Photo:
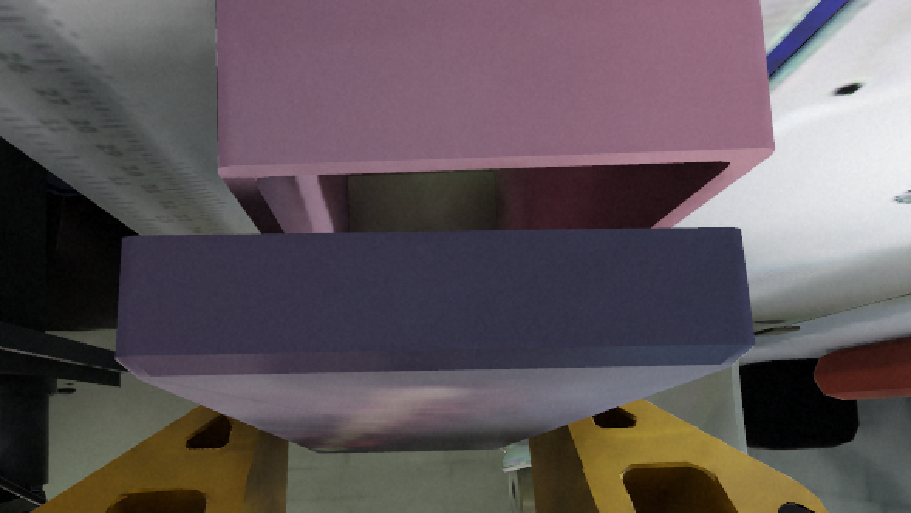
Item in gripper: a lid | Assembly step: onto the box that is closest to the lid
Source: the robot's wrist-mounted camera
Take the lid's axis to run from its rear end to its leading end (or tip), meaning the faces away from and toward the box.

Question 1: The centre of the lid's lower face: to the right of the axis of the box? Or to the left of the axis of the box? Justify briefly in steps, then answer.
Leading end at [414, 370], box at [445, 302]
Gap along the axis ≈ 8.2 mm
Pushed straight on, it lands at [411, 307]
Its miss has a component of 33.9 px to the left
Scale that way ≈ 7.84 px/mm
Offset = 33.9 / 7.84 = 4.3 mm
Answer: left
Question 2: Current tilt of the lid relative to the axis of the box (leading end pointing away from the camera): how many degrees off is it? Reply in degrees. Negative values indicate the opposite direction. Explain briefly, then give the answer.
If it were straight, the lid would be seen about 85° from end-on
It's seen about 81° from end-on
Its rear end leans 85 - 81 = 4° nearer to the camera, so its leading end points further from the camera
Answer: 4
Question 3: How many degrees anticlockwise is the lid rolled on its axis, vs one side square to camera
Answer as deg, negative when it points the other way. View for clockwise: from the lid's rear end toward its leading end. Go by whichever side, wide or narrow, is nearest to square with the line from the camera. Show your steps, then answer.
Across its leading end, its midline runs from [270, 373] to [555, 367]
Square to the camera, that would run from [271, 374] to [556, 366]
So it's rolled about 2° clockwise
Answer: -2
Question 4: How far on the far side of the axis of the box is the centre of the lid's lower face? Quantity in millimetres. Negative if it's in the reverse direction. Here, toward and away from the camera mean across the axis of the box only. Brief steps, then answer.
Leading end at [414, 370], box at [445, 302]
Gap along the axis ≈ 8.2 mm
Pushed straight on, it lands at [411, 307]
Its miss has a component of 2.8 px further from the camera
Scale that way ≈ 1.36 px/mm
Offset = 2.8 / 1.36 = 2.1 mm
Answer: 2.1
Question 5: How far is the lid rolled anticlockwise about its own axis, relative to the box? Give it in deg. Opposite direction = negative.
0
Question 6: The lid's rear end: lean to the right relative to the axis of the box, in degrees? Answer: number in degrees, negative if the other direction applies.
-1
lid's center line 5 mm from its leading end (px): [415, 409]
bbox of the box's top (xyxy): [204, 145, 792, 349]
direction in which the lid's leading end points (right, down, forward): [-0.03, -0.98, 0.19]
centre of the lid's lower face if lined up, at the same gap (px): [448, 367]
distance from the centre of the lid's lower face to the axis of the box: 4.8 mm
